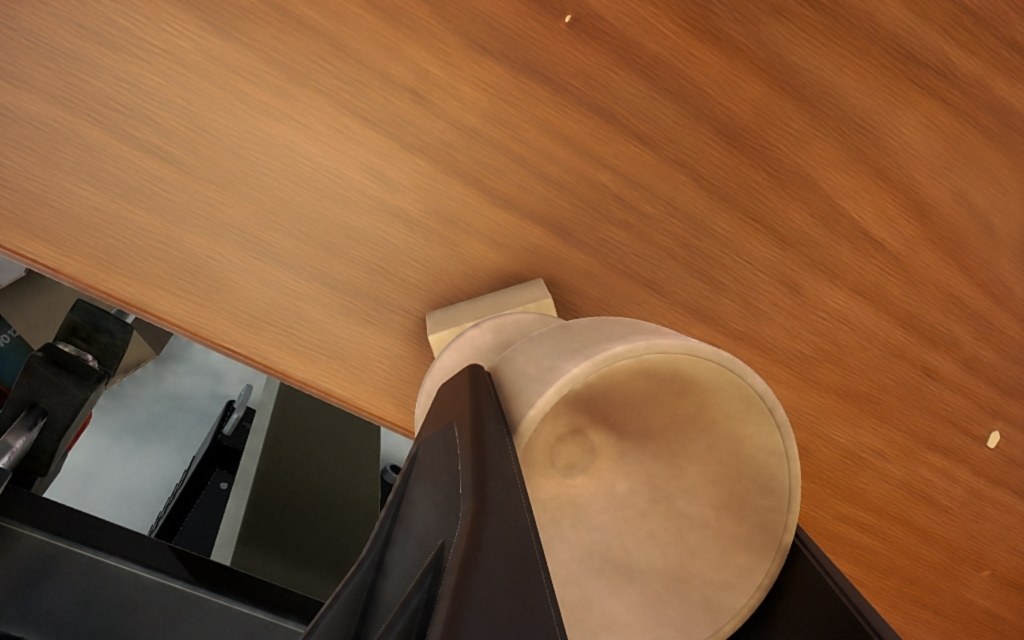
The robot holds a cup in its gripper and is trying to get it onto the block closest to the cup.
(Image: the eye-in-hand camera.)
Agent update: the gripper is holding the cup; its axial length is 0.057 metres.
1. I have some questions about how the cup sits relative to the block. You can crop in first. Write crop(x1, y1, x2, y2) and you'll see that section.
crop(310, 60, 890, 640)
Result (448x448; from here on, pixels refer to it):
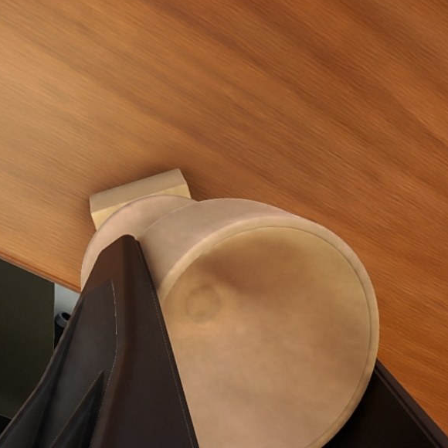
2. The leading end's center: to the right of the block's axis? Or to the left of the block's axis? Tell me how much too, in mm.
0.7 mm left
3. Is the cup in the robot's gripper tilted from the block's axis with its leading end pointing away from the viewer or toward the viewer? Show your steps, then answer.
Leading end at (159, 273)
50 mm back along its center line: (247, 337)
If it were straight, that would be at (196, 401)
The difference has a component of 37.9 px toward the viewer
At about 4.49 px/mm, that's 37.9 / 4.49 = 8.4 mm
Its rear end leans asin(8.4 / 50) = 10° that way, so its leading end points away from the viewer
So: Away
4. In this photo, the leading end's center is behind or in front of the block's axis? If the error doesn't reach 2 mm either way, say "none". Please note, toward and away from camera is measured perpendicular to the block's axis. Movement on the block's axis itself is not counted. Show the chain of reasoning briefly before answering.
Leading end at (159, 273), block at (152, 241)
Gap along the axis ≈ 25.5 mm
Pushed straight on, it lands at (147, 233)
Its miss has a component of 9.0 px toward the viewer
Scale that way ≈ 3.08 px/mm
Offset = 9.0 / 3.08 = 2.9 mm
So: In front
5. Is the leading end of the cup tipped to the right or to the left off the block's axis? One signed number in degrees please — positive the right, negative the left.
-14
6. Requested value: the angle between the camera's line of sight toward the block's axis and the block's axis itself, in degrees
26
